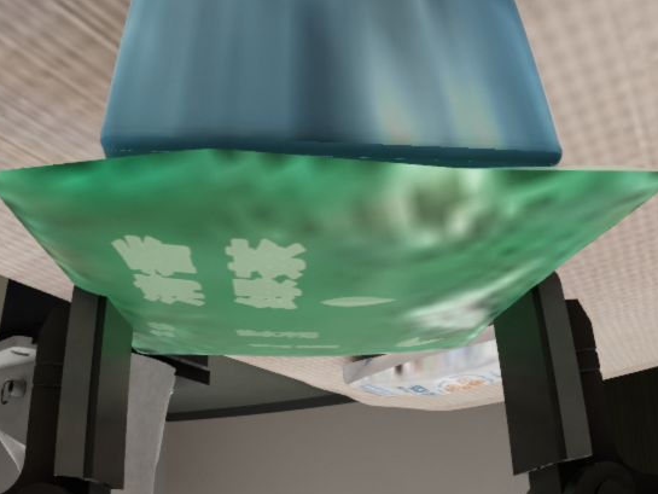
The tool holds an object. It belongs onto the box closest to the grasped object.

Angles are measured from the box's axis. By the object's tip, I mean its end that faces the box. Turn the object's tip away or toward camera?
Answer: away

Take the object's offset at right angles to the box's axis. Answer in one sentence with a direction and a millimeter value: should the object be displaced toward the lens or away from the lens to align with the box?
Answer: It should be displaced 5.0 mm away from the lens.

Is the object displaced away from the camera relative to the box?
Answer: No

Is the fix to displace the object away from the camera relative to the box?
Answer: Yes
